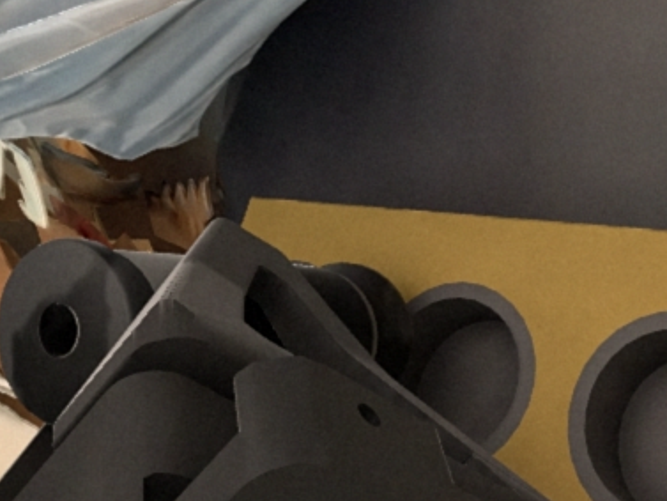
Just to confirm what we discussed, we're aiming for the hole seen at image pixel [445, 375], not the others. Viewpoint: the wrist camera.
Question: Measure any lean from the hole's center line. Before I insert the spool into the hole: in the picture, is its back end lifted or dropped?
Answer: Dropped
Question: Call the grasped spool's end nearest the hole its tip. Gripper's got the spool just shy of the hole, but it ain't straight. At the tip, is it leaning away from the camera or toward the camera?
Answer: Away
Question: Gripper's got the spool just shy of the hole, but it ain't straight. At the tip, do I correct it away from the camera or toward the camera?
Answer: Toward
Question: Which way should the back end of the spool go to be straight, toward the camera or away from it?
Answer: Away from the camera, by 12°.
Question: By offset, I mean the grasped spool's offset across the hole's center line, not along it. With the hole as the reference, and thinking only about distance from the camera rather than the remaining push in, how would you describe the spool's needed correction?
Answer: Closer to the camera
